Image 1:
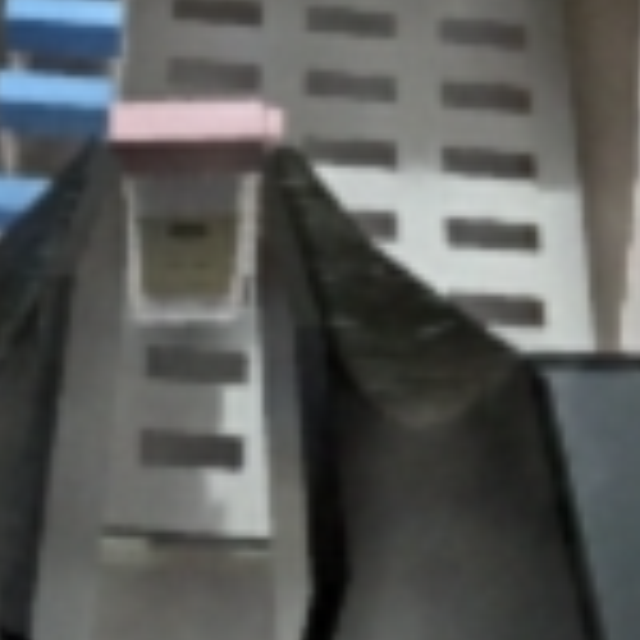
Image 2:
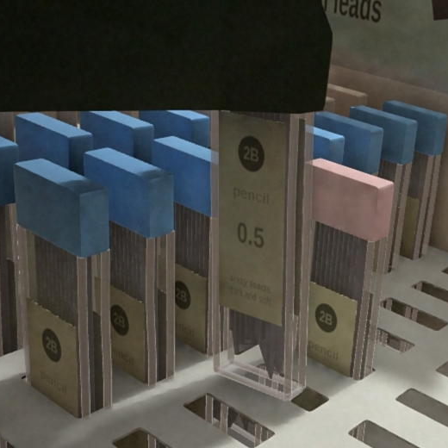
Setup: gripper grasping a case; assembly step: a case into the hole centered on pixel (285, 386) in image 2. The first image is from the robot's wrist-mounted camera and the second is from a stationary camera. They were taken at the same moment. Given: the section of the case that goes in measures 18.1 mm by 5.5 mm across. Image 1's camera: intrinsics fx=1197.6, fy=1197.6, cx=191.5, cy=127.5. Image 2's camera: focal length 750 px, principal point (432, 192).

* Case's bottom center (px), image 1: (186, 307)
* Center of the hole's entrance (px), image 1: (201, 286)
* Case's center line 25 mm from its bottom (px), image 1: (186, 258)
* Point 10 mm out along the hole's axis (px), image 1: (206, 268)
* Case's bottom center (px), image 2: (258, 381)
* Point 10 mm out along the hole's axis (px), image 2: (289, 340)
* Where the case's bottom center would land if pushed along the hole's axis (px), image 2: (257, 391)
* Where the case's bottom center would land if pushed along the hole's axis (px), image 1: (185, 311)
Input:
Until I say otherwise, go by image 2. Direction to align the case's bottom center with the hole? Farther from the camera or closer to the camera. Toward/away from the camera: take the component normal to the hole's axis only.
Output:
Farther
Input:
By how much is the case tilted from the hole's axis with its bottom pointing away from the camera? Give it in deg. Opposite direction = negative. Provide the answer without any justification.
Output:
-3
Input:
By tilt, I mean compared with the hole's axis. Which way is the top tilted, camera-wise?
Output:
Away from the camera.
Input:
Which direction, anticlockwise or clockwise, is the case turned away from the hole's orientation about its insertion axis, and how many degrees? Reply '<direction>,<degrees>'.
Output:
anticlockwise,5
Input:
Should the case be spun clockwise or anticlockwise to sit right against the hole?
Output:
clockwise
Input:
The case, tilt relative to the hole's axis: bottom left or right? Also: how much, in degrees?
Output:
3° right
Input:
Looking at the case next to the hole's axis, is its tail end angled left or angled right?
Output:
Left
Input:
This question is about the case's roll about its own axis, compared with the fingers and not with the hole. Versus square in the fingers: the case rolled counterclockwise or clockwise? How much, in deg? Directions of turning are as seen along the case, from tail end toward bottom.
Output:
3° counterclockwise
